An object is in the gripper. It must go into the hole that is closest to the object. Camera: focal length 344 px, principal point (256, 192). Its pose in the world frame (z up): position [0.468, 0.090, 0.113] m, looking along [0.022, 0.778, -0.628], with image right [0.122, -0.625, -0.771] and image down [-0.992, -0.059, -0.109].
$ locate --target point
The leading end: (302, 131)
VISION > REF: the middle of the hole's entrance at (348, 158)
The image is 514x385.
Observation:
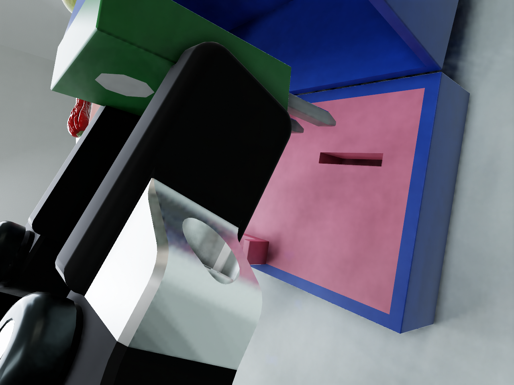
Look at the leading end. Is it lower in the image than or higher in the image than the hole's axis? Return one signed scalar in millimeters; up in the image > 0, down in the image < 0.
3.8

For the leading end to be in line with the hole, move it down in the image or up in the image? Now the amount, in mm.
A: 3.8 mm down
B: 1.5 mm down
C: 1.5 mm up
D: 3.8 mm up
A

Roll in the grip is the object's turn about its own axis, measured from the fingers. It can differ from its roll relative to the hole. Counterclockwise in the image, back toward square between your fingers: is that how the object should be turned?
No

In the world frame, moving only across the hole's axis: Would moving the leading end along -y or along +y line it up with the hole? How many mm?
7.1 mm +y

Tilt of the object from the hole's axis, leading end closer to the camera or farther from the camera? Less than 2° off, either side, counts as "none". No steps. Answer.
none

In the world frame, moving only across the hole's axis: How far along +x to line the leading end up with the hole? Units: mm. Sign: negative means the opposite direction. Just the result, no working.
-2.0

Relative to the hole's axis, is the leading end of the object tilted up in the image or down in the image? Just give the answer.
down

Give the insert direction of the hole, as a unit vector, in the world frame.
[0.00, 0.00, -1.00]

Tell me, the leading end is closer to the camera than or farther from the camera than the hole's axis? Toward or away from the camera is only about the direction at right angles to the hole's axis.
closer

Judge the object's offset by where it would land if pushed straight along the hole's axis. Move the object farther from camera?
Yes

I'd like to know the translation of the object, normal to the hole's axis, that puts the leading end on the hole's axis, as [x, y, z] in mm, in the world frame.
[-2.0, 7.1, 0.0]

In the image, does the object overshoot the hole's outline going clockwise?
No.

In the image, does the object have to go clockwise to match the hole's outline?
Yes.

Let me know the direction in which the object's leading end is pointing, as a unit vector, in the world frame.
[-0.05, 0.01, -1.00]
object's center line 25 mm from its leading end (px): (222, 99)
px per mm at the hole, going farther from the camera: 2.5
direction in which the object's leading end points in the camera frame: [0.76, 0.16, 0.64]
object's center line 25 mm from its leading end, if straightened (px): (221, 105)
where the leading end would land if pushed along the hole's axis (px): (368, 152)
